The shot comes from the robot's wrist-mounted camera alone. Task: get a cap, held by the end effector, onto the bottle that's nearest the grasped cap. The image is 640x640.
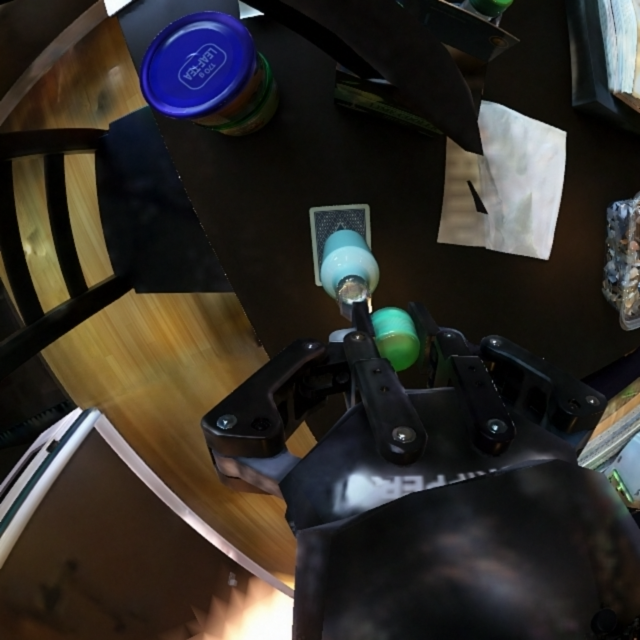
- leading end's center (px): (388, 328)
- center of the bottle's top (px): (355, 306)
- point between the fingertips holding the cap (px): (386, 319)
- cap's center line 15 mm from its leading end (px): (393, 346)
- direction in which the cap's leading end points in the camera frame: [0.02, -0.53, 0.85]
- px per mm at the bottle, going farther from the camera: 1.5
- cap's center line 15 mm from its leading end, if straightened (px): (393, 342)
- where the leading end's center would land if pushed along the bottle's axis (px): (379, 301)

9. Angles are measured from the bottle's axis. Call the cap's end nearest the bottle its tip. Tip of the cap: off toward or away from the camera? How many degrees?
Toward, 8°
